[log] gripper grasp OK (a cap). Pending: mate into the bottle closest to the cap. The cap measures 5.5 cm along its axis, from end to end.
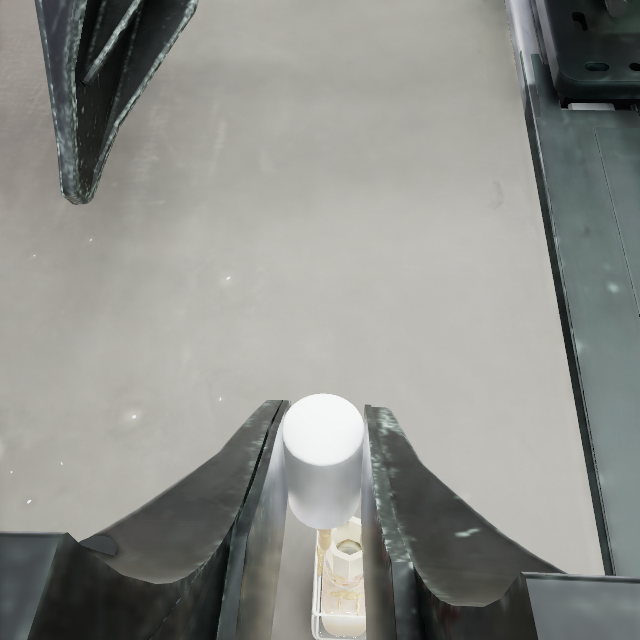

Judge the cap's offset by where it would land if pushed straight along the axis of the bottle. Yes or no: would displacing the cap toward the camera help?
No

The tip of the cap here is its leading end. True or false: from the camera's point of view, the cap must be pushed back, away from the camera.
True

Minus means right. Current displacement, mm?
5.8 mm

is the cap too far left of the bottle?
yes

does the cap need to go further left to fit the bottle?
no

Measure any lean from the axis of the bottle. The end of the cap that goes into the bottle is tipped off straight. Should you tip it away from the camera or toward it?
away

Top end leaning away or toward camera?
away

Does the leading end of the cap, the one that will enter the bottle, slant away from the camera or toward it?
toward
